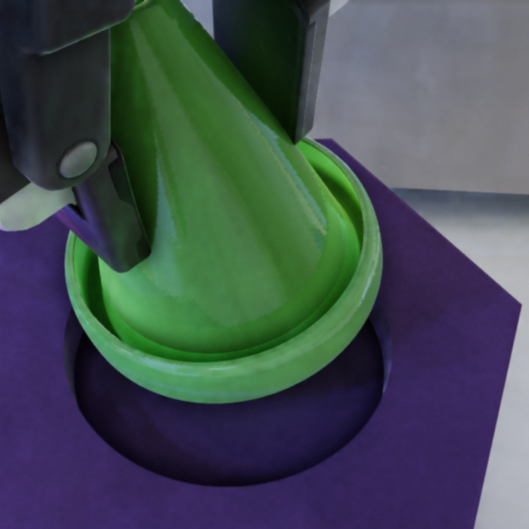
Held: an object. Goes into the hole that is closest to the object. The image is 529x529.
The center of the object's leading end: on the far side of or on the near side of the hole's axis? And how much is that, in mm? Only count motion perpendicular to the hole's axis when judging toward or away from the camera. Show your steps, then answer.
Leading end at [233, 268], hole at [235, 336]
Gap along the axis ≈ 9.5 mm
Pushed straight in, it lands at [233, 292]
Its miss has a component of 43.3 px to the far side
Scale that way ≈ 3.41 px/mm
Offset = 43.3 / 3.41 = 12.7 mm
Answer: 12.7 mm to the far side

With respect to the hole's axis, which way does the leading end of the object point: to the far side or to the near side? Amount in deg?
4° to the far side

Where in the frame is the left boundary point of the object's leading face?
[82, 283]

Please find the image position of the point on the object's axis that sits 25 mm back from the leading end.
[206, 197]

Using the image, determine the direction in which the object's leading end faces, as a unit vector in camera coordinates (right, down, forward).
[0.02, 0.43, 0.90]

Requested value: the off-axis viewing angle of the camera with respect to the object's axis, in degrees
37

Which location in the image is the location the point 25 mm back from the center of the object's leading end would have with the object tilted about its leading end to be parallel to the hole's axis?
[231, 190]

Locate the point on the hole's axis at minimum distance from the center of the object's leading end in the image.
[234, 312]
